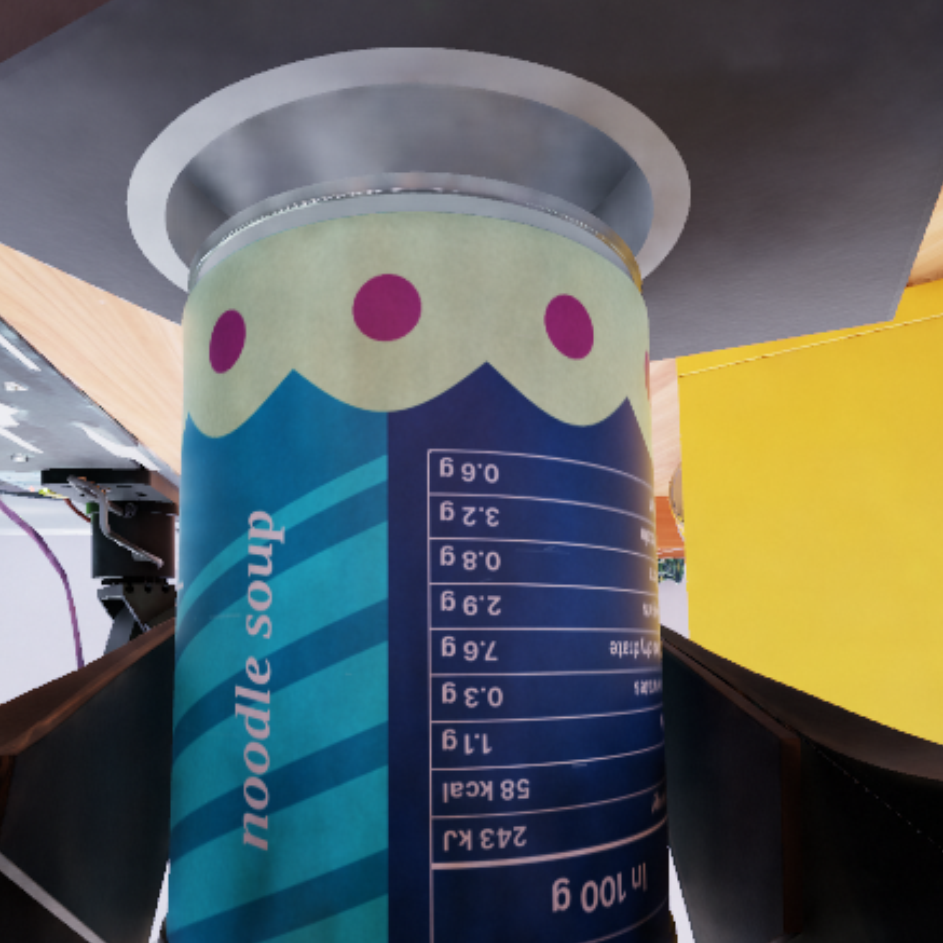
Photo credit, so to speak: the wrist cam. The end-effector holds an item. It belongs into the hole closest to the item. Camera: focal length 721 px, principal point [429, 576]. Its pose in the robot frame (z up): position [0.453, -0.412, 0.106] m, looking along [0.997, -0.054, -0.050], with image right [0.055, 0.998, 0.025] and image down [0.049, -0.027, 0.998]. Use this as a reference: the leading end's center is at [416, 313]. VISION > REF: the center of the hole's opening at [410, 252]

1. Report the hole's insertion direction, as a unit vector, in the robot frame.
[0.00, 0.00, -1.00]
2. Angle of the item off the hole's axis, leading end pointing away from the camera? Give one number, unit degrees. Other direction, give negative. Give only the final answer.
3
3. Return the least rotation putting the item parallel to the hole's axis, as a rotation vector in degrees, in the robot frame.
[-1, 3, 0]
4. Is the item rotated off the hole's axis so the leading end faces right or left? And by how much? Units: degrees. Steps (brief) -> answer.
Leading end at [416, 313]
50 mm back along its center line: [416, 571]
If it were straight, that would be at [422, 572]
The difference has a component of 5.5 px left
At about 5.33 px/mm, that's 5.5 / 5.33 = 1.0 mm
Its tail end leans asin(1.0 / 50) = 1° that way, so its leading end points right
=> right, 1°
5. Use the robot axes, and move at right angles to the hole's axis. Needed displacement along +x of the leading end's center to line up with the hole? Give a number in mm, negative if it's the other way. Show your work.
Move right ≈ -0.7 mm, along [0.07, 1.00, 0.00]
Move farther from the camera ≈ -5.7 mm, along [1.00, -0.07, 0.00]
x: -0.7 × 0.07 + -5.7 × 1.0 = -5.7 mm
=> -5.7
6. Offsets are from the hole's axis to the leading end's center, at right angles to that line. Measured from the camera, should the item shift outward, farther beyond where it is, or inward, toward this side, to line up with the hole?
Inward
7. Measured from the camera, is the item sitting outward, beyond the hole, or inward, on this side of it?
Outward
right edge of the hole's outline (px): [641, 248]
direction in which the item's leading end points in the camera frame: [0.00, -0.99, 0.10]
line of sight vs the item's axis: 64°
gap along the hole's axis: 9.2 mm
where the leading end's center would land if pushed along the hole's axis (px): [414, 267]
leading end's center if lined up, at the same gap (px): [412, 301]
